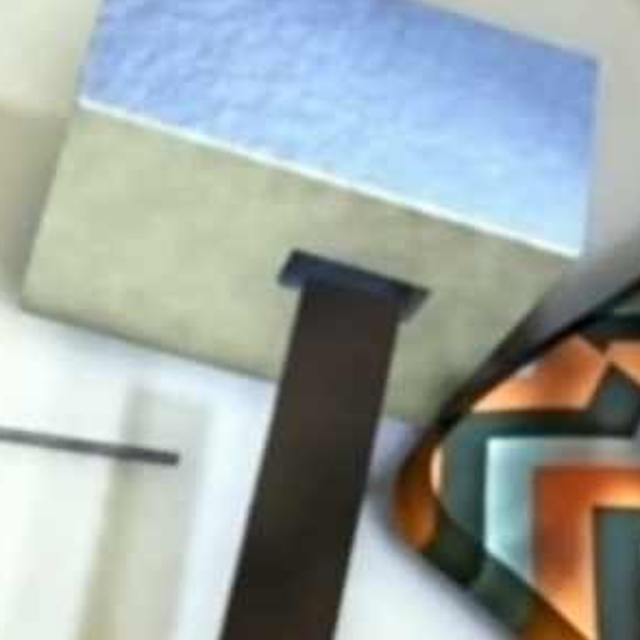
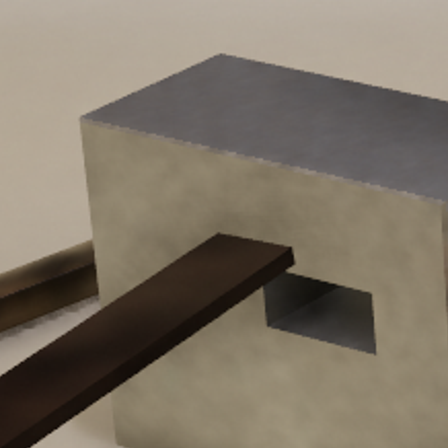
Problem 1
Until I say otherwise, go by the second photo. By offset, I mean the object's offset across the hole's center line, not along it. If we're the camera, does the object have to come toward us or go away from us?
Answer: away from us

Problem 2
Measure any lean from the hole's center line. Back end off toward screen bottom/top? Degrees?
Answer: Toward screen bottom, 5.1°

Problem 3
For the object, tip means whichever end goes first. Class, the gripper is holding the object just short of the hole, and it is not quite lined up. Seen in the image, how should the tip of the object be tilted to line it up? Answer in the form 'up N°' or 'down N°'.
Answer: down 5.1°

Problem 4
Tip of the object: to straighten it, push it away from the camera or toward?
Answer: Away

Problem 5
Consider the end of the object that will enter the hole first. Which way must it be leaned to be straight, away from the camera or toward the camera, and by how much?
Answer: Away from the camera, 4.0°

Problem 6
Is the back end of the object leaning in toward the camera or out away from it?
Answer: away

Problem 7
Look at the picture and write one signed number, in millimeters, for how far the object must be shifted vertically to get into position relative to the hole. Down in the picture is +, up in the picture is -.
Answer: +9.4 mm
